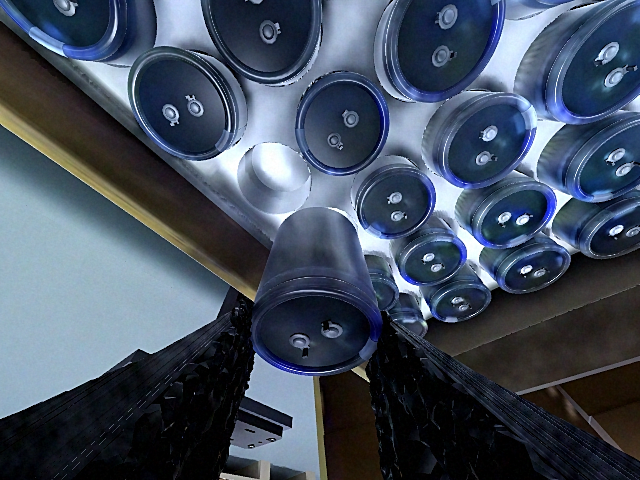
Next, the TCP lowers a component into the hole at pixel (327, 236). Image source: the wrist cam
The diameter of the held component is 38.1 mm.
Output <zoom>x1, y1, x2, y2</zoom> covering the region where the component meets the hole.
<zoom>130, 110, 450, 430</zoom>
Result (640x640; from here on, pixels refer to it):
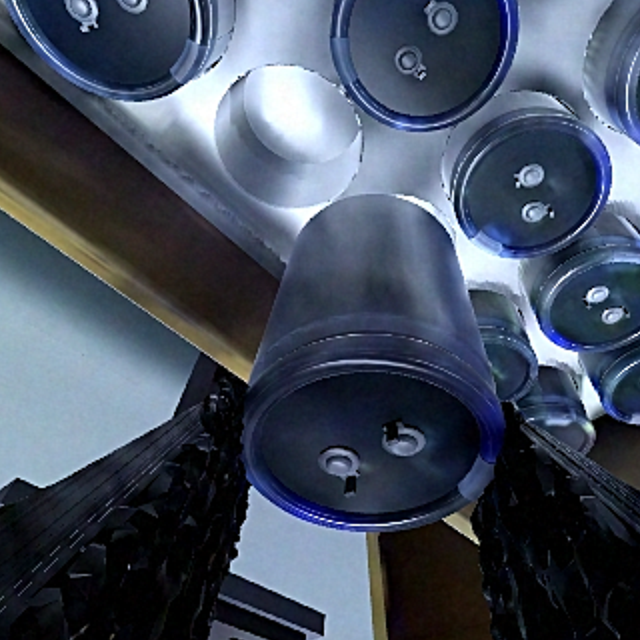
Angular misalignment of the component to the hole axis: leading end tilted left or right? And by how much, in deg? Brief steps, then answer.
Leading end at (374, 269)
50 mm back along its center line: (371, 458)
If it were straight, that would be at (374, 472)
The difference has a component of 2.4 px left
At about 7.16 px/mm, that's 2.4 / 7.16 = 0.3 mm
Its back end leans asin(0.3 / 50) = 0° that way
Answer: 0°
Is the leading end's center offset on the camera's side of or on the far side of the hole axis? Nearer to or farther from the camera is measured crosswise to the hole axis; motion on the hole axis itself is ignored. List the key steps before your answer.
Leading end at (374, 269), hole at (394, 253)
Gap along the axis ≈ 33.4 mm
Pushed straight in, it lands at (374, 203)
Its miss has a component of 50.9 px towards the camera
Scale that way ≈ 2.87 px/mm
Offset = 50.9 / 2.87 = 17.7 mm
Answer: camera's side
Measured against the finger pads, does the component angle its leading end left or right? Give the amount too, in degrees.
0°
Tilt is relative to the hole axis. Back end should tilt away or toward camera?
away
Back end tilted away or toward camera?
toward
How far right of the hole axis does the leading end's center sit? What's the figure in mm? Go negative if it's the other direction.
-5.4
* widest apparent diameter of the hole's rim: 127 px
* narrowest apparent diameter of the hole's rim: 106 px
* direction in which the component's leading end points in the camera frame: [0.00, -0.51, 0.86]
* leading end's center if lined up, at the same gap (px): (398, 325)
